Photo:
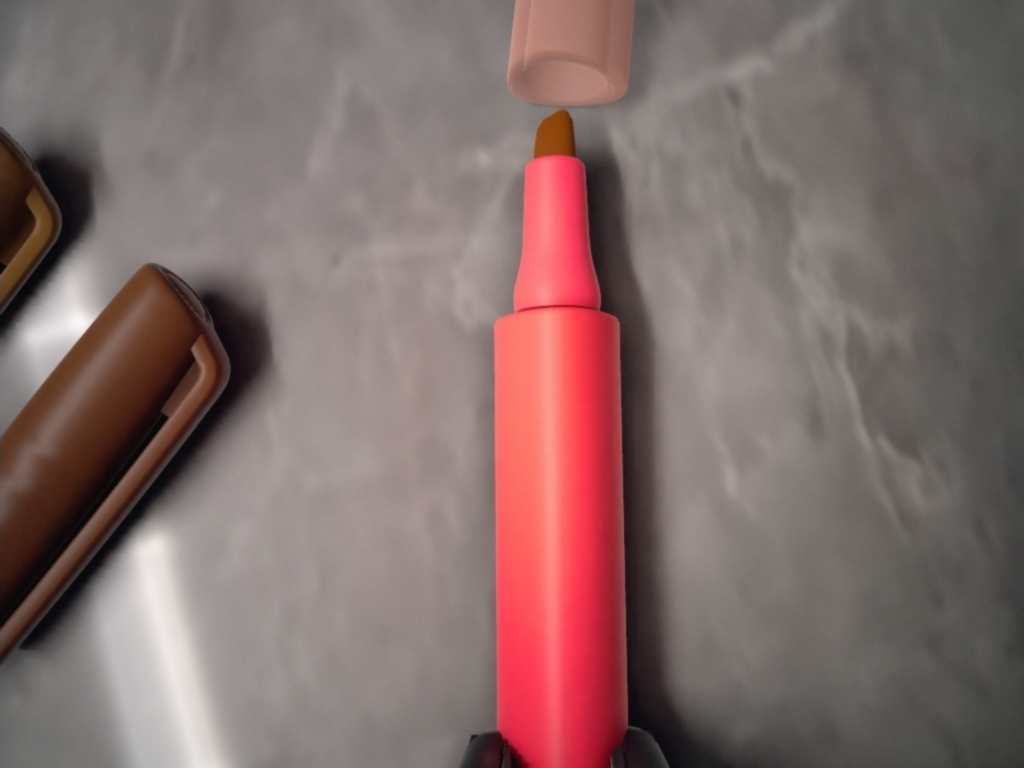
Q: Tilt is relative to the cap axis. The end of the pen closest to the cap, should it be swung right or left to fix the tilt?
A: It should be swung right.
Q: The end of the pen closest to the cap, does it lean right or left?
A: It leans left.
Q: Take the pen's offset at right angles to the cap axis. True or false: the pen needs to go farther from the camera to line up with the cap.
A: True
